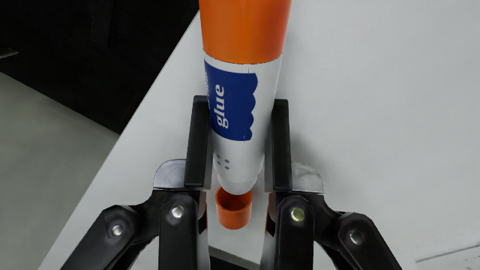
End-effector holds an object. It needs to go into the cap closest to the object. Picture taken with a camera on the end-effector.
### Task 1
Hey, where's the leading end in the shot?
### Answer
[237, 179]

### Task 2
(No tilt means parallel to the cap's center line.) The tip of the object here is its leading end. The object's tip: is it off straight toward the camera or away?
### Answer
Away, by 7°.

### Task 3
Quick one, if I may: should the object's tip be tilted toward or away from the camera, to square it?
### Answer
Toward

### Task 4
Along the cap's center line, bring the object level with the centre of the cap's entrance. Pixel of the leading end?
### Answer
[237, 206]

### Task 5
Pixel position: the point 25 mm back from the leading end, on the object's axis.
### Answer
[238, 152]

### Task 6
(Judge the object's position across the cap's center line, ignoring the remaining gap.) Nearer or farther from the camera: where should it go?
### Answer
farther

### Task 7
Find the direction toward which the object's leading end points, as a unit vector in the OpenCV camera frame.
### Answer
[-0.04, 0.72, 0.69]

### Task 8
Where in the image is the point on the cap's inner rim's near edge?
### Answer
[233, 211]

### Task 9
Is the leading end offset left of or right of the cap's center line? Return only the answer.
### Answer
right

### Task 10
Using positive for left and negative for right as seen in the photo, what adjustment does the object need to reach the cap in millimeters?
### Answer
+2.3 mm

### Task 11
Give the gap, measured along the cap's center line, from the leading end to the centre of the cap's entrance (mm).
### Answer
28.4

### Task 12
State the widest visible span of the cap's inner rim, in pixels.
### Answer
33

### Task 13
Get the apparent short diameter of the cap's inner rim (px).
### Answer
28

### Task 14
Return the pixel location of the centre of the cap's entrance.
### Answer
[233, 195]

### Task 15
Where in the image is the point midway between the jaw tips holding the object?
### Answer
[240, 106]
